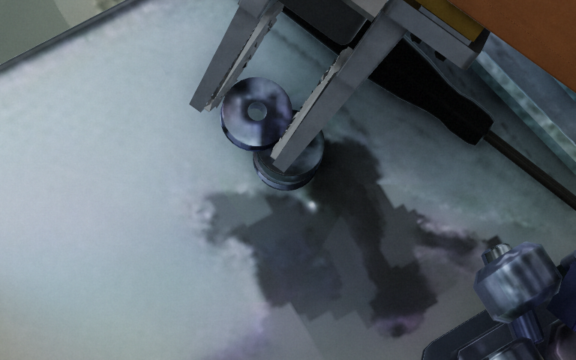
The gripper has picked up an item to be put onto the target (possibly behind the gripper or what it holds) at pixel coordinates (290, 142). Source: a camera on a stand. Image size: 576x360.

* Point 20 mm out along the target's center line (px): x=291, y=124

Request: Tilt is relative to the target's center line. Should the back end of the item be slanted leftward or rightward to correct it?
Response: It should be slanted leftward.
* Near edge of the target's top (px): x=288, y=176
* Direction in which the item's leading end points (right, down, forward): [-0.13, 0.17, 0.98]
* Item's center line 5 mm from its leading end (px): x=256, y=114
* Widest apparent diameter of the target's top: 70 px
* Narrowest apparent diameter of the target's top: 66 px
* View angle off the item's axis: 14 degrees
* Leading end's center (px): x=254, y=117
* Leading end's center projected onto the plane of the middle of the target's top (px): x=254, y=119

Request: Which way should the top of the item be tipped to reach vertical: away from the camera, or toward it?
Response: away

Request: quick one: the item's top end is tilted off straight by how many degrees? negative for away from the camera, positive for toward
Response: +4°

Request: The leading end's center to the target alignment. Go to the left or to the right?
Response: Right

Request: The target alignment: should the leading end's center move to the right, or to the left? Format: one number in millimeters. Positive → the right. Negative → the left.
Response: 11.6

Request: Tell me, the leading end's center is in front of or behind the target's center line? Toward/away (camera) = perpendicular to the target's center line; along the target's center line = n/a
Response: Behind

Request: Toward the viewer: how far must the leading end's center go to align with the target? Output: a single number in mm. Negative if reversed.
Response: 7.0
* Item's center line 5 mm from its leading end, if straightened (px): x=254, y=113
